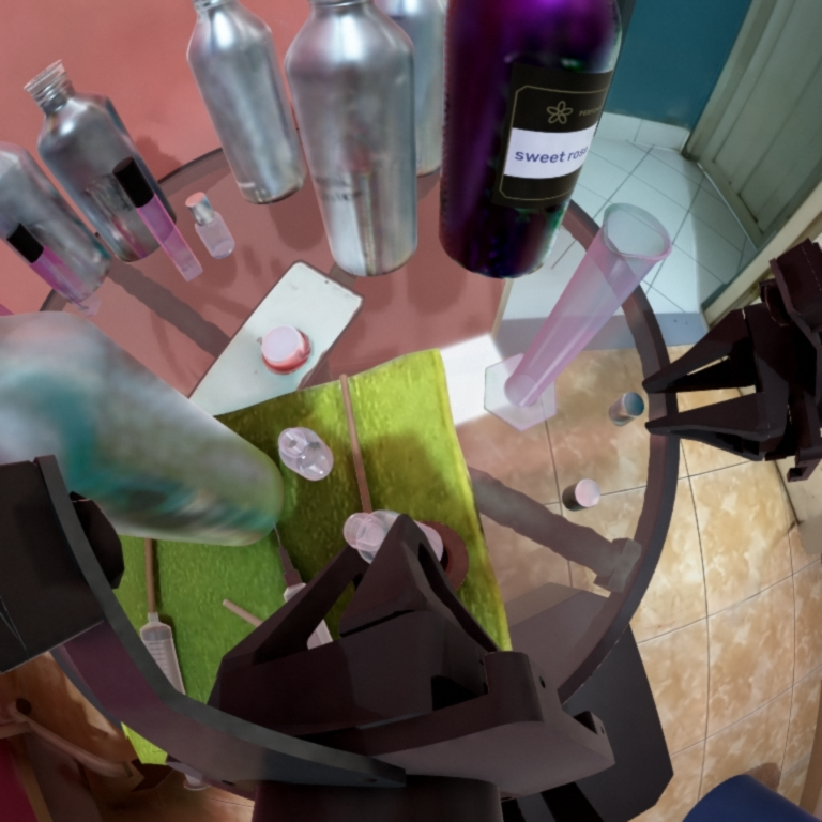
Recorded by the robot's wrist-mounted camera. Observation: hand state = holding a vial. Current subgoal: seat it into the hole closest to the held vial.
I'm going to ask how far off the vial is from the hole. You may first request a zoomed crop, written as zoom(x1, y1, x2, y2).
zoom(320, 430, 550, 660)
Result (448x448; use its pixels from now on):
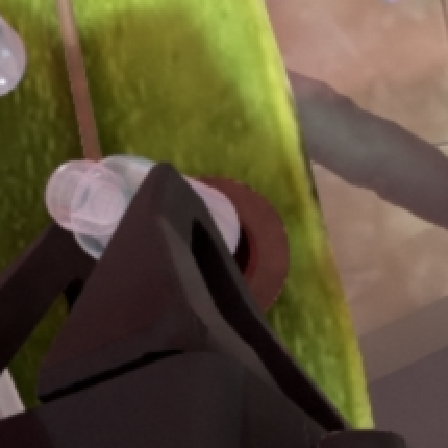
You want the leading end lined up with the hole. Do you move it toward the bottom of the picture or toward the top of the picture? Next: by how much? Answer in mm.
down, 6 mm
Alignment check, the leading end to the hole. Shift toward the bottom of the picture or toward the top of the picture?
down
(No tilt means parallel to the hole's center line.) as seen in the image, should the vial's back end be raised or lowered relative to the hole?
it should be lowered.
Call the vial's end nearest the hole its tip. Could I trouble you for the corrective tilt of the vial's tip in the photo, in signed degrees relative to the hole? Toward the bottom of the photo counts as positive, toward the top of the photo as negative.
-9°
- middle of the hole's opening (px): [208, 256]
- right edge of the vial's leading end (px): [241, 230]
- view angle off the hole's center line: 3°
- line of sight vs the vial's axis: 28°
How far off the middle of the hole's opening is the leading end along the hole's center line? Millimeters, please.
Can't tell exactly when looking along the axis: roughly 0 to 14 mm. A side view would settle it.
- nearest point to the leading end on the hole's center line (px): [209, 257]
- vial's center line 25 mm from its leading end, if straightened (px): [199, 235]
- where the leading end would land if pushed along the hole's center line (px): [198, 234]
